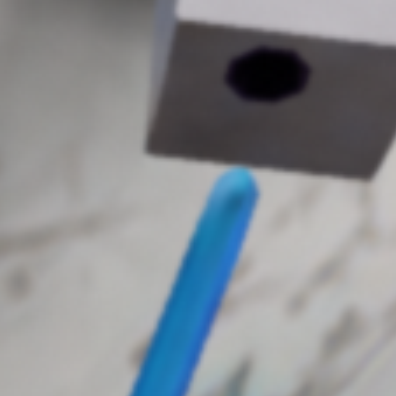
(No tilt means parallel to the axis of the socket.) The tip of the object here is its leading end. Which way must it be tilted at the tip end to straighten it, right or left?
left
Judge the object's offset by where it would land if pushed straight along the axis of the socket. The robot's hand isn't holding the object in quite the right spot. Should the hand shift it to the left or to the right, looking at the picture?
It should shift it to the right.
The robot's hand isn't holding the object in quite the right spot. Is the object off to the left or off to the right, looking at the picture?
It's off to the left.
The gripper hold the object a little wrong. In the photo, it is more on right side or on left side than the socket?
Left side
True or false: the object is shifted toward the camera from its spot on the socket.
False
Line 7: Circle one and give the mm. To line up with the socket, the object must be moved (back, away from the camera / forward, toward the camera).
Forward, toward the camera, 1.6 mm
